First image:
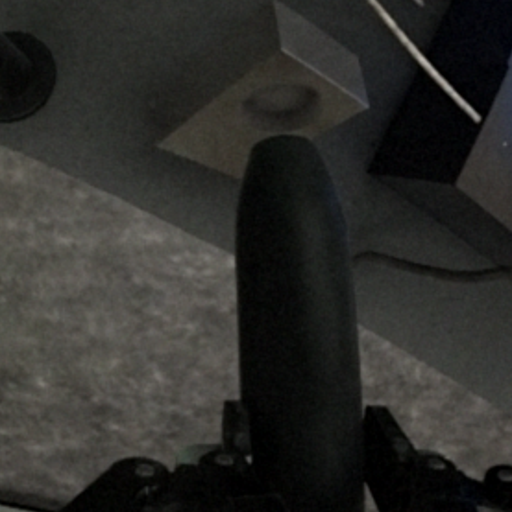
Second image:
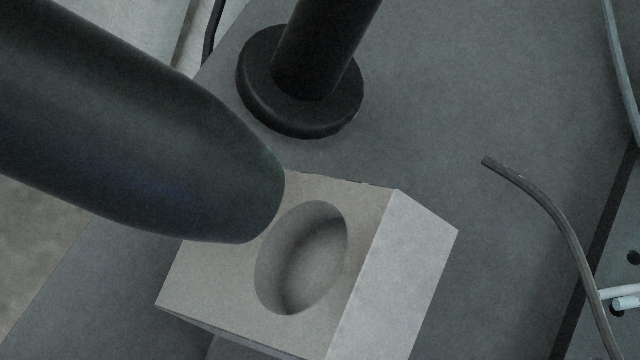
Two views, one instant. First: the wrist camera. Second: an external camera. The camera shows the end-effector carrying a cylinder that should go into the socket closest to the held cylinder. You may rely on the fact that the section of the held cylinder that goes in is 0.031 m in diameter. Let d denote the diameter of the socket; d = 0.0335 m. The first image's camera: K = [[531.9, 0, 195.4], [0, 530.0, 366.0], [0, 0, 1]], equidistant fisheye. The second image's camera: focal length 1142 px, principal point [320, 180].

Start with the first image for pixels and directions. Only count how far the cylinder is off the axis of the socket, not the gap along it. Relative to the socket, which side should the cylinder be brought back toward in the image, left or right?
Right
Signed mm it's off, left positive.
1.0 mm
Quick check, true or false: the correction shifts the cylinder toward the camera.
False
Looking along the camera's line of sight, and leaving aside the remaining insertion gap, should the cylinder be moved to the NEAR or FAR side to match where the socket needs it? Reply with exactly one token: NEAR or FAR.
FAR
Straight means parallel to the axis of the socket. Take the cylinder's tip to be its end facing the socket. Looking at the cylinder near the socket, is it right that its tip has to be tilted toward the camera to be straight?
No
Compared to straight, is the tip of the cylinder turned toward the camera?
Yes
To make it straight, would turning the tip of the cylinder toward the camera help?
No
